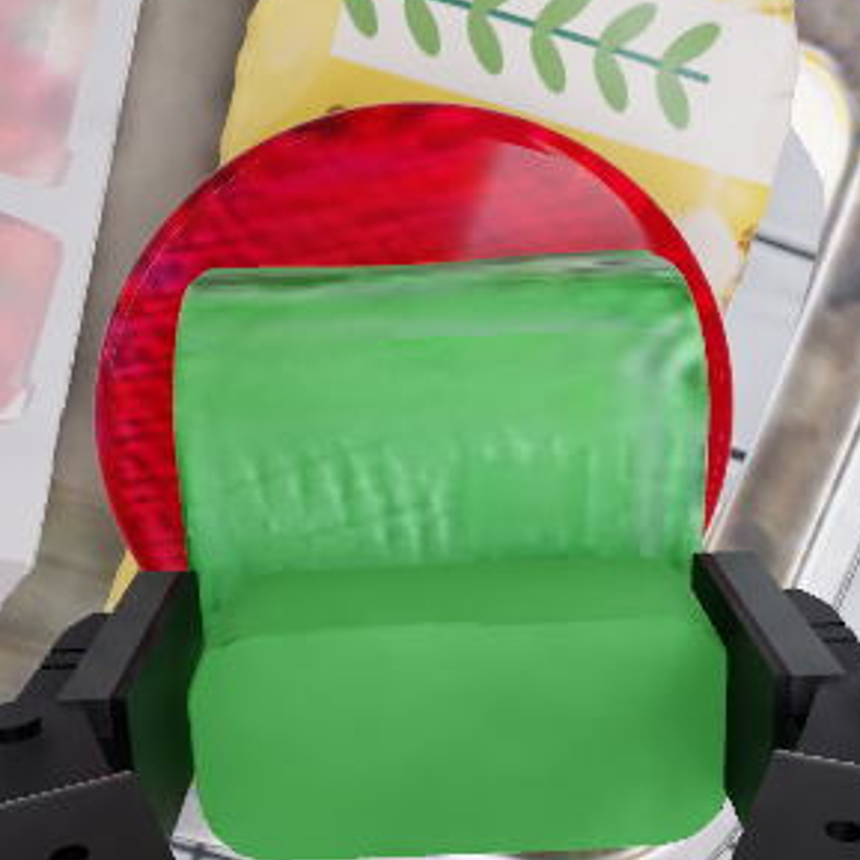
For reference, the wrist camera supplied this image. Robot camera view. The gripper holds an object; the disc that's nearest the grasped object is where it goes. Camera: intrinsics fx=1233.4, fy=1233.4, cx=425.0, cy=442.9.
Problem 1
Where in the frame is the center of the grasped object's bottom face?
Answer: (434, 470)

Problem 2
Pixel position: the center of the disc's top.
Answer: (418, 436)

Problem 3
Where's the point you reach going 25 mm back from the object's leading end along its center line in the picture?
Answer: (437, 524)

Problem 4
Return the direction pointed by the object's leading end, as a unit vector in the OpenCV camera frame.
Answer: [-0.01, -0.26, 0.97]

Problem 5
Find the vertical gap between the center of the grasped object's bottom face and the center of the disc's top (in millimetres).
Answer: 3

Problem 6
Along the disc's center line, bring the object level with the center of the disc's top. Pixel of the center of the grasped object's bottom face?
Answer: (434, 465)

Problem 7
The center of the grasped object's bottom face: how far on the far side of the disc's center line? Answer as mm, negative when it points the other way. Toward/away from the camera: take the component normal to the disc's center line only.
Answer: 5

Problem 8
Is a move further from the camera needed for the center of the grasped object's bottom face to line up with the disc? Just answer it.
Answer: No

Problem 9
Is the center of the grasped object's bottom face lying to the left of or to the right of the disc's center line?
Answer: Right

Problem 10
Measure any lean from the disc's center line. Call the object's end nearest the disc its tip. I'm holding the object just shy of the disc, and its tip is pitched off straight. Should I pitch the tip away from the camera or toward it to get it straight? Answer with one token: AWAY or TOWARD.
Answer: TOWARD

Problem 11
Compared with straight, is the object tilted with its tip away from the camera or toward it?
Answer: It's tilted with its tip away from the camera.
